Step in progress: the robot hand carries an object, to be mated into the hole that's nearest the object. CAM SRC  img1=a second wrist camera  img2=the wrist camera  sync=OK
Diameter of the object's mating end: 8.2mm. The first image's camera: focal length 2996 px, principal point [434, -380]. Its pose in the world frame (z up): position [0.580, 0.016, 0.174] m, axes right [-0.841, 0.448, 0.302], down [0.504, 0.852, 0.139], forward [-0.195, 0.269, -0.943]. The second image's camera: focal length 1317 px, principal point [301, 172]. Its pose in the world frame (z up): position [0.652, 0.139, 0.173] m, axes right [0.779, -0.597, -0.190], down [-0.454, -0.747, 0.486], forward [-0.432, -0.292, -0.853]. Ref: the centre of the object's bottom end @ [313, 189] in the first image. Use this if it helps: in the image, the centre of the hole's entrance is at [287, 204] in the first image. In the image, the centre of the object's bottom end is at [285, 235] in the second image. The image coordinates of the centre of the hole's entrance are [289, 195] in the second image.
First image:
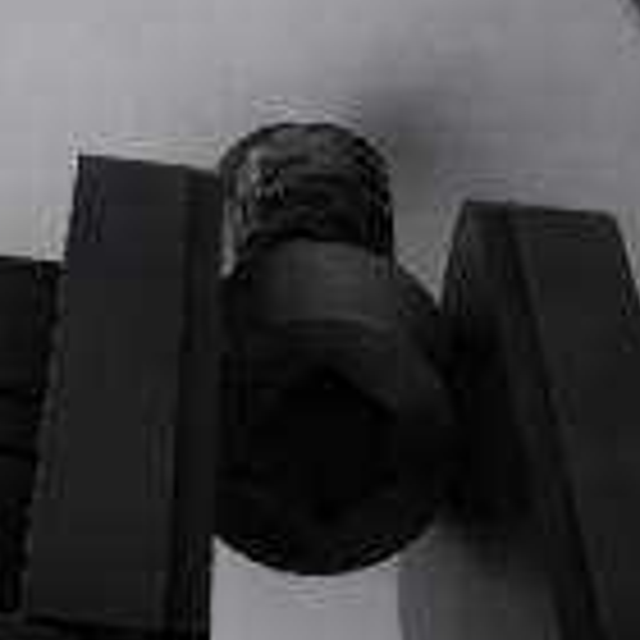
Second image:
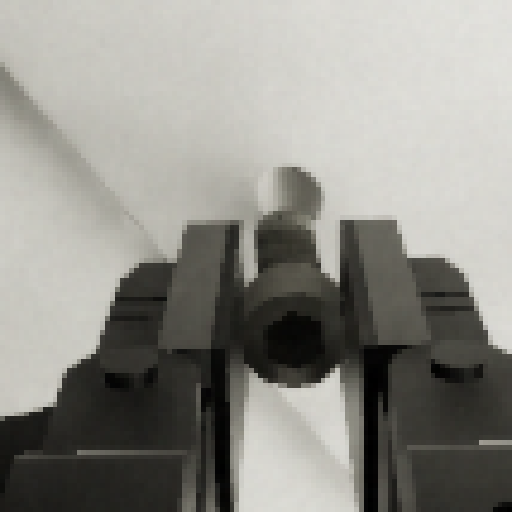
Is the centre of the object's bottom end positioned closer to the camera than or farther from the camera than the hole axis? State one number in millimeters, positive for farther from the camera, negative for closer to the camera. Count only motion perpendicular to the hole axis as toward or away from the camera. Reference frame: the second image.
2.4
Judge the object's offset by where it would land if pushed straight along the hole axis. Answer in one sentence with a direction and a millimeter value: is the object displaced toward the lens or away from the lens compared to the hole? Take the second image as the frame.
It is displaced 2.4 mm away from the lens.
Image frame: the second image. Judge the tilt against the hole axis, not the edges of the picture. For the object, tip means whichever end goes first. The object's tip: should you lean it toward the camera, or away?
toward
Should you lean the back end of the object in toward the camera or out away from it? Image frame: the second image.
away
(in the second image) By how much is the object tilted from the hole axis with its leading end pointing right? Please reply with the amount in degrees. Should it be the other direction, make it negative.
-11
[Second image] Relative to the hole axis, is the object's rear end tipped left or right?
Right
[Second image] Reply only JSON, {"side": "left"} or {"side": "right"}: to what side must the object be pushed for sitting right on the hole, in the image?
{"side": "left"}
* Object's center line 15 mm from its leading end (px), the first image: [316, 315]
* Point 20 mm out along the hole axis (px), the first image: [391, 336]
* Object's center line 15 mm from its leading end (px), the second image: [289, 287]
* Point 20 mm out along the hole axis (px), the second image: [258, 276]
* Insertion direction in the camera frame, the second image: [0.19, -0.49, 0.85]
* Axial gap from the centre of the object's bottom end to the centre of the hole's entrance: 5.9 mm
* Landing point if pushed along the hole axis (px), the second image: [293, 213]
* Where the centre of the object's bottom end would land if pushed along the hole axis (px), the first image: [285, 155]
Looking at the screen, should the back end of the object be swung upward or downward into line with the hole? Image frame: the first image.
upward
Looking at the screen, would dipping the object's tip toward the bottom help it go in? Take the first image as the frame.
Yes
